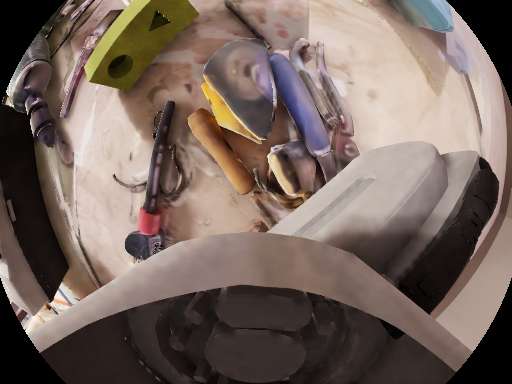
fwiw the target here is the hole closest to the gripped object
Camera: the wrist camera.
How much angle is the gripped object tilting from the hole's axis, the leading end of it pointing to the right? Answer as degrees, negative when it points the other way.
-5

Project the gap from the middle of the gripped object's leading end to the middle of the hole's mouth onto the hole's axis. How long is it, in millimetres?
231.4 mm

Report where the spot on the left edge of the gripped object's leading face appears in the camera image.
[233, 241]

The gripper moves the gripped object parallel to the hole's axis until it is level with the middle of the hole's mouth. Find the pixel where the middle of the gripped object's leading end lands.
[125, 63]

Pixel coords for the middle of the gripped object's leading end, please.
[244, 230]

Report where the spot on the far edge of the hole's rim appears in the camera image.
[125, 75]

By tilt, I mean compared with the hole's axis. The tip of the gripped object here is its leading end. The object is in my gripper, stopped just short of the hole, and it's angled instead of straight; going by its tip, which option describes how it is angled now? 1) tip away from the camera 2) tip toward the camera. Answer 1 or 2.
2

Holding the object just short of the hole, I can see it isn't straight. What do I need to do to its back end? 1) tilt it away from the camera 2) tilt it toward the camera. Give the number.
2

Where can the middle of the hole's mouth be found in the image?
[120, 67]

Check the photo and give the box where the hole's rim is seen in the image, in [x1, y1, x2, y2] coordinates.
[107, 54, 133, 78]

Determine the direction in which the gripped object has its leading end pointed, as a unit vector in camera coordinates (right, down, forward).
[-0.62, -0.72, -0.32]
